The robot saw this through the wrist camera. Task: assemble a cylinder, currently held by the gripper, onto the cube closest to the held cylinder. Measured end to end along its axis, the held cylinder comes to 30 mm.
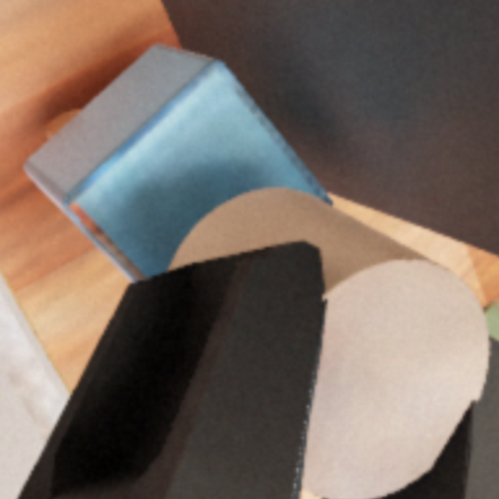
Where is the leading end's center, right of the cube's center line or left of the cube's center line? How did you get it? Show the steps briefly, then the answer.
Leading end at [262, 293], cube at [208, 204]
Gap along the axis ≈ 16.7 mm
Pushed straight on, it lands at [217, 261]
Its miss has a component of 8.1 px right
Scale that way ≈ 6.55 px/mm
Offset = 8.1 / 6.55 = 1.2 mm
Final answer: right
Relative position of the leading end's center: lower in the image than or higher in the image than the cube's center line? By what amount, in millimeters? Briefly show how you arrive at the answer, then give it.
Leading end at [262, 293], cube at [208, 204]
Gap along the axis ≈ 16.7 mm
Pushed straight on, it lands at [217, 261]
Its miss has a component of 57.5 px down in the image
Scale that way ≈ 6.69 px/mm
Offset = 57.5 / 6.69 = 8.6 mm
Final answer: 8.6 mm lower
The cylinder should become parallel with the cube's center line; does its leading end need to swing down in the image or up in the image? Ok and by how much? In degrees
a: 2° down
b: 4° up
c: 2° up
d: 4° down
d
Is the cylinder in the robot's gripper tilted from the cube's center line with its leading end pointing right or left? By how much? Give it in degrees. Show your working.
Leading end at [262, 293]
20 mm back along its center line: [340, 350]
If it were straight, that would be at [328, 341]
The difference has a component of 12.0 px right
At about 7.72 px/mm, that's 12.0 / 7.72 = 1.6 mm
Its back end leans asin(1.6 / 20) = 5° that way, so its leading end points left
Final answer: 5° left
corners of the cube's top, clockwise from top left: [59, 202], [219, 54], [340, 206], [197, 346]
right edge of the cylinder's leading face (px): [355, 276]
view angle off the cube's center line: 24°
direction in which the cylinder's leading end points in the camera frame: [-0.49, -0.30, 0.82]
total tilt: 6°
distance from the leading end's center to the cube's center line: 8.7 mm
